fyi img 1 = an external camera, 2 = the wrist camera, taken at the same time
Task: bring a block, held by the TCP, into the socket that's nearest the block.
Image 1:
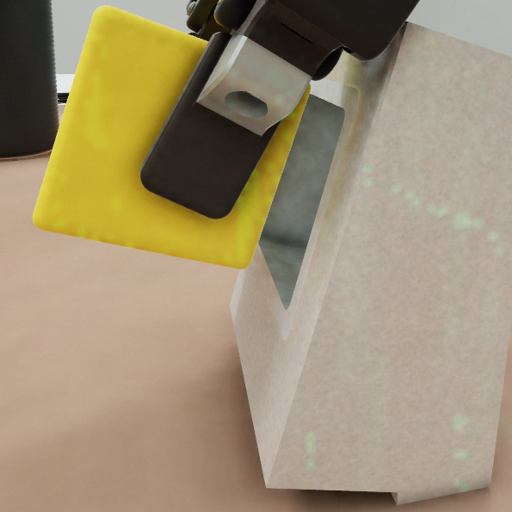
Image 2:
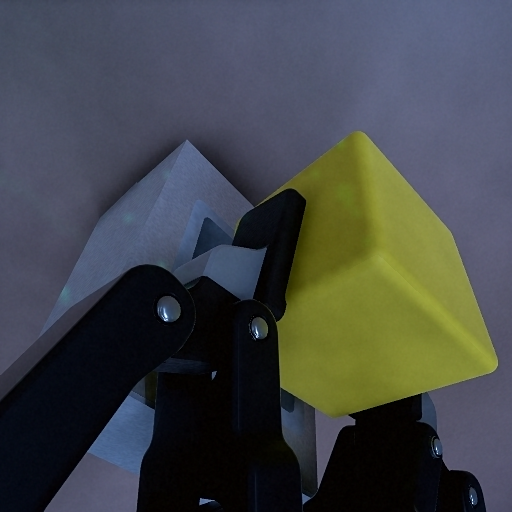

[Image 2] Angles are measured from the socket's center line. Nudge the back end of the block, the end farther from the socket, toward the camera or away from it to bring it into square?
Away from it
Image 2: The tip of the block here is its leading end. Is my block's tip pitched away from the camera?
Yes.
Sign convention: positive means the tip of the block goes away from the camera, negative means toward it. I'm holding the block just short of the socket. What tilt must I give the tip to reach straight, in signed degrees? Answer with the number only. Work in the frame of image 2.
-6
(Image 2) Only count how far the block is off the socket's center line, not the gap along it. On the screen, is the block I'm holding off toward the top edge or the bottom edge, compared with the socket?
bottom
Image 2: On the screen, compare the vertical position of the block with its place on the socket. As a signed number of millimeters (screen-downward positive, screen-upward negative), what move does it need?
-6.8 mm
